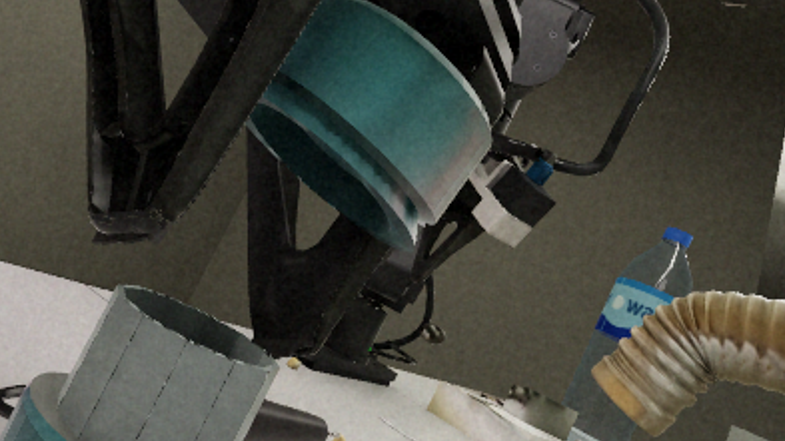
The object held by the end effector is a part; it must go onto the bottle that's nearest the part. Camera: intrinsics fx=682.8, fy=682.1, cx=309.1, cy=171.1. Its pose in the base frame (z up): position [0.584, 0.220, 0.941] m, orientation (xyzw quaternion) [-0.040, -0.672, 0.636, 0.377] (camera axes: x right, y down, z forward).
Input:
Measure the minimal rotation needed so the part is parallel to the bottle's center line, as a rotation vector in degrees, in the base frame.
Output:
[3, 16, 0]
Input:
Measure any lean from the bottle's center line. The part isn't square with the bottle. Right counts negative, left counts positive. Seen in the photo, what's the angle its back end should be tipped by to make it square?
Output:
15°
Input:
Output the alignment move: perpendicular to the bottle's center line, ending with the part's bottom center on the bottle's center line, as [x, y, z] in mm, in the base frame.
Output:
[4.0, -4.1, 0.0]
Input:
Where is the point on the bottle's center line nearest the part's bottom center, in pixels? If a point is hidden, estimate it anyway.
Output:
(287, 155)
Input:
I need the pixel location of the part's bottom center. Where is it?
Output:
(316, 169)
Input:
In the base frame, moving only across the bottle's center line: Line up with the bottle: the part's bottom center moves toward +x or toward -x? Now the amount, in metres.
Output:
+x, 0.0040 m
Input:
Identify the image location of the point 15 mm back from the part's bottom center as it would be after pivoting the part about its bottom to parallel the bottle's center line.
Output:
(355, 94)
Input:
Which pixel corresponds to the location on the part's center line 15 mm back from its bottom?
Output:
(372, 109)
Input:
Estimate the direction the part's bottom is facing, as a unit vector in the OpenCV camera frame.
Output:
[-0.66, 0.72, -0.20]
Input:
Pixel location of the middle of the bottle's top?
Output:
(199, 325)
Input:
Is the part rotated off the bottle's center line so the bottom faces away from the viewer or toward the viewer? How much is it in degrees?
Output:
Toward, 6°
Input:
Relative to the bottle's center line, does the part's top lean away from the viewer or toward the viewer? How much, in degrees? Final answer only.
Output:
Away, 6°
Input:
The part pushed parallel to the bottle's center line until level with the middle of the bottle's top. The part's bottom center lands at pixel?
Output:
(227, 342)
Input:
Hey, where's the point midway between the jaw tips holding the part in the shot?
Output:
(219, 296)
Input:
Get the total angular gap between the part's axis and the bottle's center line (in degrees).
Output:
16°
